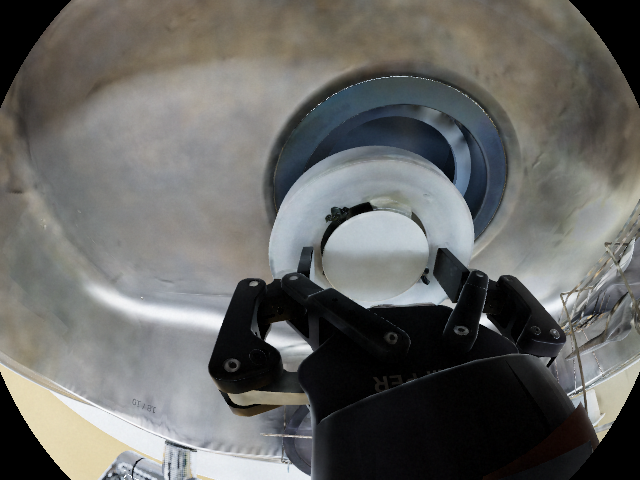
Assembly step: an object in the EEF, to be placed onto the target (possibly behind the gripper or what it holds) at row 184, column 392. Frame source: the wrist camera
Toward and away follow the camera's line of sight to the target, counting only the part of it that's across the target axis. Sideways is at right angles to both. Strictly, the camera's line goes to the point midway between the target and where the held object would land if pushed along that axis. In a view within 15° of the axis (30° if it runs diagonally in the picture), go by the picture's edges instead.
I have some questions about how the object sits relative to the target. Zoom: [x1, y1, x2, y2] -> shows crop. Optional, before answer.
[220, 60, 540, 380]
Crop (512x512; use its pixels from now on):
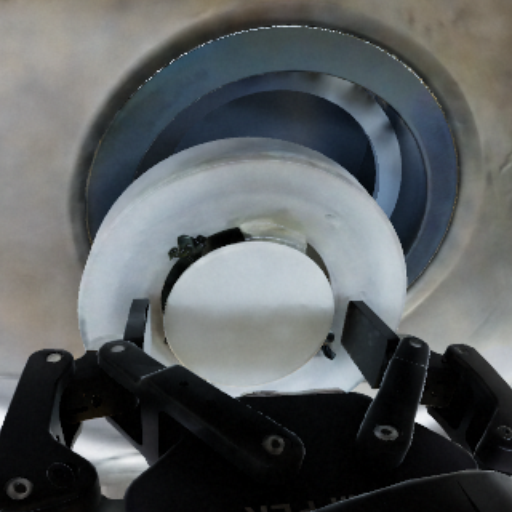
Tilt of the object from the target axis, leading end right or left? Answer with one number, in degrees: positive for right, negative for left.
-5
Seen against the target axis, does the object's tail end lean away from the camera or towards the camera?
Towards
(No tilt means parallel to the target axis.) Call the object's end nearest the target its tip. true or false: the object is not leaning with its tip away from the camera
false
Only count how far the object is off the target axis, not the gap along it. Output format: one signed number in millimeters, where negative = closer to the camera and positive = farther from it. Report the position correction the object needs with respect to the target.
-11.4
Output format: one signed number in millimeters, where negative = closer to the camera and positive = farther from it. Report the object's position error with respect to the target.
11.4
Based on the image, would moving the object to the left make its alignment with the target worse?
Yes
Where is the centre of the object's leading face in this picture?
(247, 299)
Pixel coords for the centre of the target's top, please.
(276, 199)
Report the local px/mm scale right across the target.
1.9
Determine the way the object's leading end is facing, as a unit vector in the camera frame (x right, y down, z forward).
[0.03, -0.50, 0.86]
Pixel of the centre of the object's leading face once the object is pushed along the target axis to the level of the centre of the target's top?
(233, 229)
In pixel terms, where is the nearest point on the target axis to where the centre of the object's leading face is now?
(301, 266)
